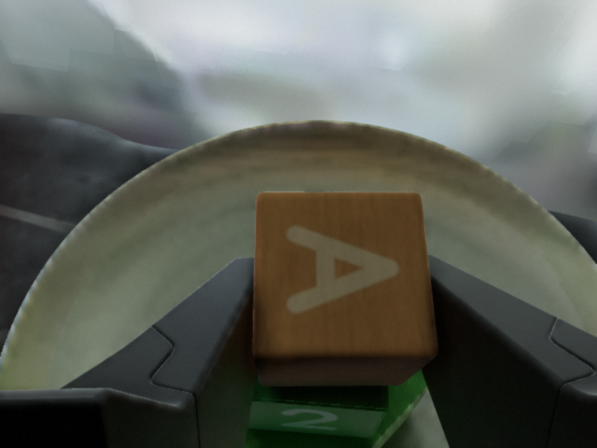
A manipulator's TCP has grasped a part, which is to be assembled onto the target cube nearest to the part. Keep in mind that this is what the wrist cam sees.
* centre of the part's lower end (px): (329, 315)
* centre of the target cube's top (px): (315, 331)
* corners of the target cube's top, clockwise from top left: (250, 260), (388, 270), (389, 412), (232, 400)
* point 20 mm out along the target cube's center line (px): (319, 293)
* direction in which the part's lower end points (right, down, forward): [-0.03, 0.41, 0.91]
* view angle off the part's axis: 15.9 deg
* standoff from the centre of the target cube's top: 2.7 mm
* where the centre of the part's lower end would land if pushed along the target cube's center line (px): (328, 320)

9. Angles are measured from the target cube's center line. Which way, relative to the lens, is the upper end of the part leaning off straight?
Toward the lens

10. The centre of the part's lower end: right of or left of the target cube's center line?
right

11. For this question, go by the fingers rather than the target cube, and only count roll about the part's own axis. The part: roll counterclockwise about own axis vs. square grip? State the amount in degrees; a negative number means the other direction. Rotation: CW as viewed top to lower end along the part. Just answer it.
-0.9

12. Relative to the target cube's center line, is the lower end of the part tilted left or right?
left

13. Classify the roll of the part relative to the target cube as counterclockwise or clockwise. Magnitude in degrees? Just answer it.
counterclockwise, 5.0 deg

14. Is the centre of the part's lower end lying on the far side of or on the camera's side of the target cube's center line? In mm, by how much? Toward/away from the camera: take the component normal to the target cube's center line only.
far side, 2.9 mm

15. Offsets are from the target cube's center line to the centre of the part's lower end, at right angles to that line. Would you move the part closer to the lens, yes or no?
Yes
